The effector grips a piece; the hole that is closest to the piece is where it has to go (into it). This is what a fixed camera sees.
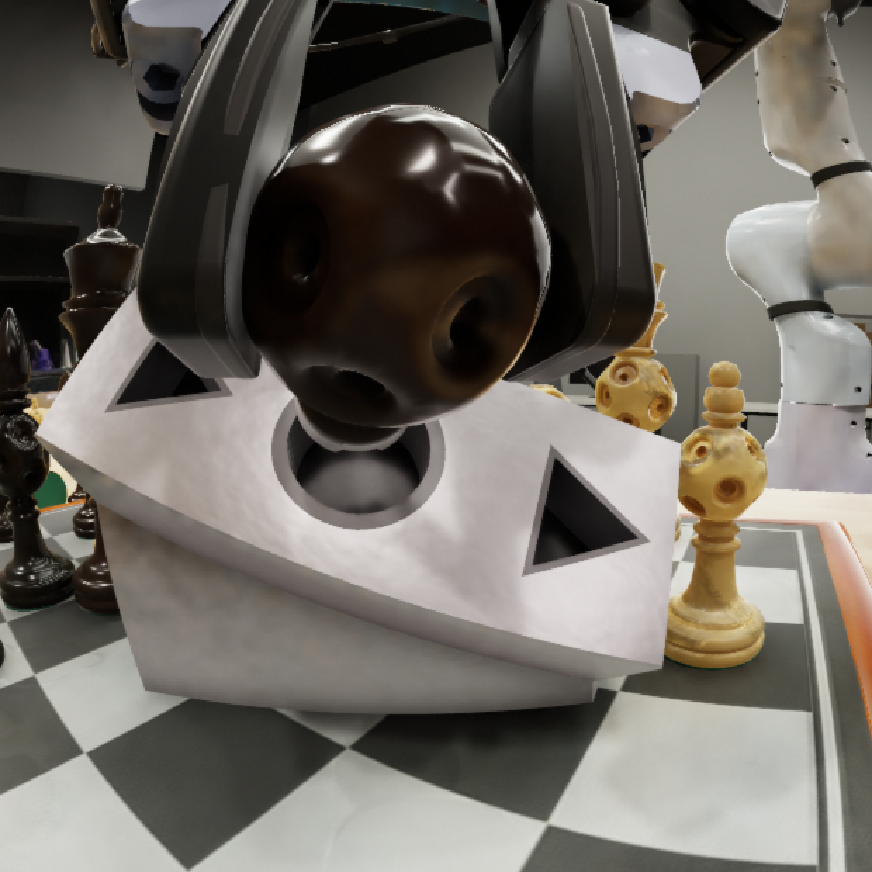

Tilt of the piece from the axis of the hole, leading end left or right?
left

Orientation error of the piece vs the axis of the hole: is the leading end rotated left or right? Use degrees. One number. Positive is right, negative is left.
-6

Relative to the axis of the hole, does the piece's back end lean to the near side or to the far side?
near side

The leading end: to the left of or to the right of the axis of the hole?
left

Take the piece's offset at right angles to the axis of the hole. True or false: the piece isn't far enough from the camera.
False

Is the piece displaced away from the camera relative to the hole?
Yes
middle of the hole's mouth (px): x=358, y=444
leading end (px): x=354, y=397
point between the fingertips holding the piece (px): x=392, y=350
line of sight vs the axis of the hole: 27°
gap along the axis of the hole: 10.8 mm
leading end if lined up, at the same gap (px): x=360, y=407
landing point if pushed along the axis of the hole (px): x=353, y=435
